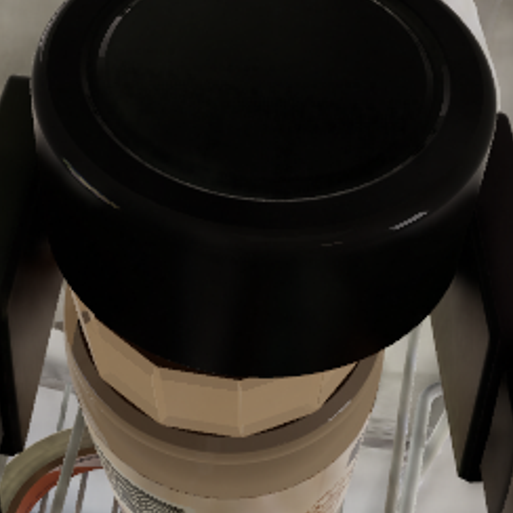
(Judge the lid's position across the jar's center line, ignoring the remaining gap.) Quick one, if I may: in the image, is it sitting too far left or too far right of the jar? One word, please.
right
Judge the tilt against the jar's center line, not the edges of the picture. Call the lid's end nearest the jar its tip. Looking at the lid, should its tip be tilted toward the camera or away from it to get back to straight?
away
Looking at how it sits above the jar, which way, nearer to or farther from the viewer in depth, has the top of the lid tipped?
Away from the viewer
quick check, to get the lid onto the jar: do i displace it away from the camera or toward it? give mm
away from the camera, 4 mm
